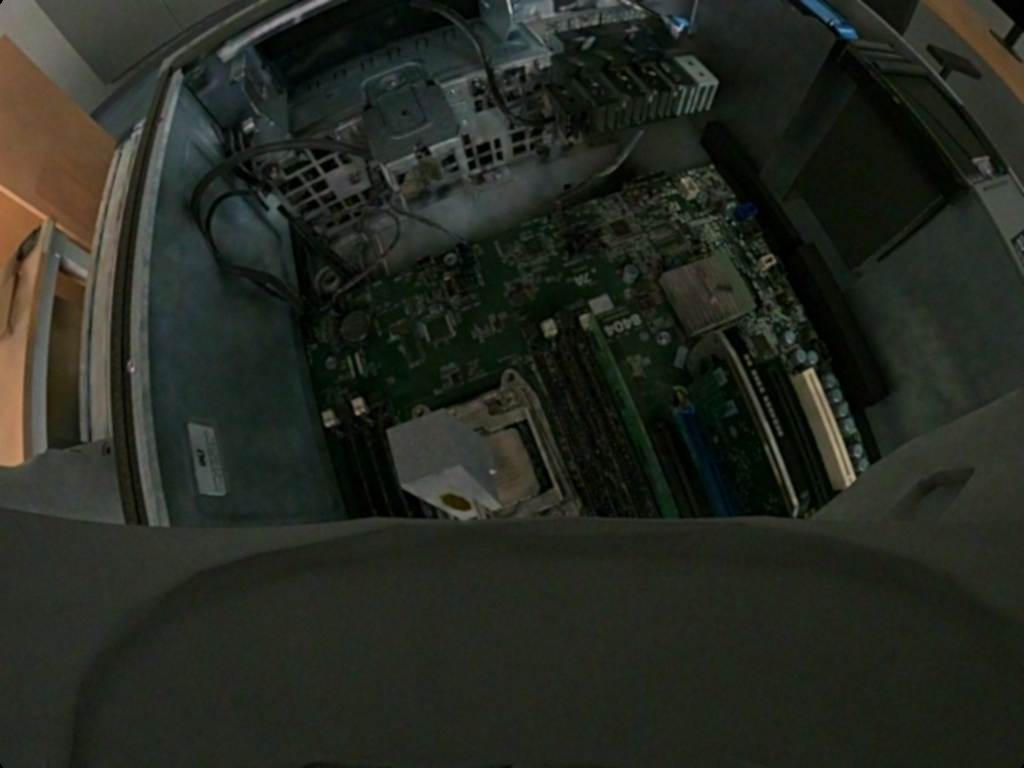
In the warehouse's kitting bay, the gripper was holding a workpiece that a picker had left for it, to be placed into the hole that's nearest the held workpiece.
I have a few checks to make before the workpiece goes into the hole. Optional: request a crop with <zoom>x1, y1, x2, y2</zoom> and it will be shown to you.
<zoom>390, 400, 520, 530</zoom>
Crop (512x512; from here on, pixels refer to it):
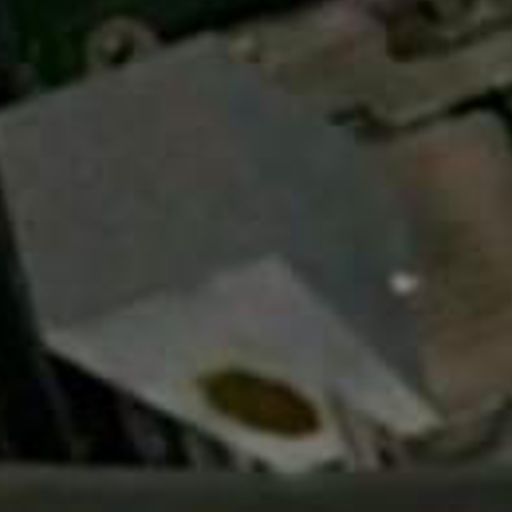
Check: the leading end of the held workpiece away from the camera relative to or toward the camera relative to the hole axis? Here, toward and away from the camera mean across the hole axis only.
Toward
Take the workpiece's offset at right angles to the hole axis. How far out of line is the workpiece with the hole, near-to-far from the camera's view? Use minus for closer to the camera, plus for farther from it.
-14 mm
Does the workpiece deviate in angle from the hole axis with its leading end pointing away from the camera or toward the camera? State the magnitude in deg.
0°
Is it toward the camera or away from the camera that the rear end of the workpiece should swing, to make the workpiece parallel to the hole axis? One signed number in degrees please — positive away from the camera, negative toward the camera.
0
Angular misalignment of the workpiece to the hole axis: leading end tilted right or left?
Left
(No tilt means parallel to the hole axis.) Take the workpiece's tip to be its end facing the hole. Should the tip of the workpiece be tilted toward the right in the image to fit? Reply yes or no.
yes
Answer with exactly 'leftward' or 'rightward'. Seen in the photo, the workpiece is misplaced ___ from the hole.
rightward
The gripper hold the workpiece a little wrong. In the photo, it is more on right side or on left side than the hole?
Right side
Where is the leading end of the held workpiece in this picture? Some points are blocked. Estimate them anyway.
[359, 413]
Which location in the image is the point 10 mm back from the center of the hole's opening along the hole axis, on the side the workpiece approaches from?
[299, 506]
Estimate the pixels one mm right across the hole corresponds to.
10.6
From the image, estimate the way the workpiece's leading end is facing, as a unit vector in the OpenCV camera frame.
[-0.42, -0.81, 0.40]
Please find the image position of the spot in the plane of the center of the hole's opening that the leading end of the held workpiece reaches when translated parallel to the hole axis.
[336, 348]
